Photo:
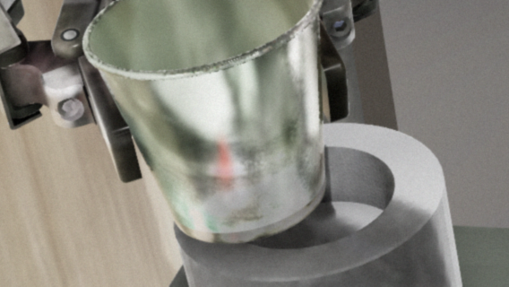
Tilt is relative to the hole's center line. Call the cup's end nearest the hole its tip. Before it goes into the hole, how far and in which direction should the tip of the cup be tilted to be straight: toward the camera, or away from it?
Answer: 2° away from the camera
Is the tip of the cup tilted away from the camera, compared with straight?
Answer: No
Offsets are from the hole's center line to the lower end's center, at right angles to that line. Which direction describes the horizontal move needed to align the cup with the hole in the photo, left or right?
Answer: Right
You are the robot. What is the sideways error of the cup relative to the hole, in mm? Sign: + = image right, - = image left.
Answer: -17.1 mm
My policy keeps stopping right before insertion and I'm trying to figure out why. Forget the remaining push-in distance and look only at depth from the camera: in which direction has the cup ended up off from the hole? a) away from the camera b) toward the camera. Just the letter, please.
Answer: b
